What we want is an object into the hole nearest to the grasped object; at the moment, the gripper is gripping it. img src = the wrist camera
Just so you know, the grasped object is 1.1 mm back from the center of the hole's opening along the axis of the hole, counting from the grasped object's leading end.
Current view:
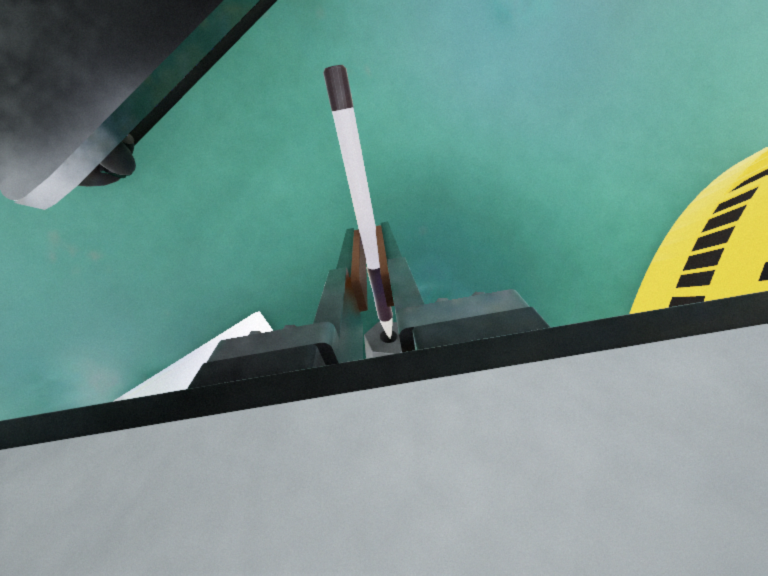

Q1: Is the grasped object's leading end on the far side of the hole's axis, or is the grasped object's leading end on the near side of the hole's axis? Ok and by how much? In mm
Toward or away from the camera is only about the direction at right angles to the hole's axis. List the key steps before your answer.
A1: Leading end at (390, 338), hole at (388, 336)
Gap along the axis ≈ 1.1 mm
Pushed straight in, it lands at (390, 340)
Its miss has a component of 3.9 px to the near side
Scale that way ≈ 1.09 px/mm
Offset = 3.9 / 1.09 = 3.6 mm
So: Near side, 3.6 mm
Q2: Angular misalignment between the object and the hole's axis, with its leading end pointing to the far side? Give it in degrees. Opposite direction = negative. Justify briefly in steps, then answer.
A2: If it were straight, the object would be seen about 44° from end-on
It's seen about 42° from end-on
Its tail end leans 44 - 42 = 2° to the near side, so its leading end points to the far side
So: 2
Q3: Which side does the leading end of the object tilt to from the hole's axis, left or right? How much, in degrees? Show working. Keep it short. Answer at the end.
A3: Leading end at (390, 338)
50 mm back along its center line: (377, 277)
If it were straight, that would be at (389, 274)
The difference has a component of 12.4 px left
At about 1.82 px/mm, that's 12.4 / 1.82 = 6.8 mm
Its tail end leans asin(6.8 / 50) = 8° that way, so its leading end points right
So: Right, 8 degrees
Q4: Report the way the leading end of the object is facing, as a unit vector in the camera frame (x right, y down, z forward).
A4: [0.15, 0.79, 0.59]
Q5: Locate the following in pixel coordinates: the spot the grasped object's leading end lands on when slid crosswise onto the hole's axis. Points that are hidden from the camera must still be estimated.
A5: (388, 335)
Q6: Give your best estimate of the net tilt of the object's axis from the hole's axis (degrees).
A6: 8 degrees
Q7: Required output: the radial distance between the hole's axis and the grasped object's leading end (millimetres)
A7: 3.7 mm
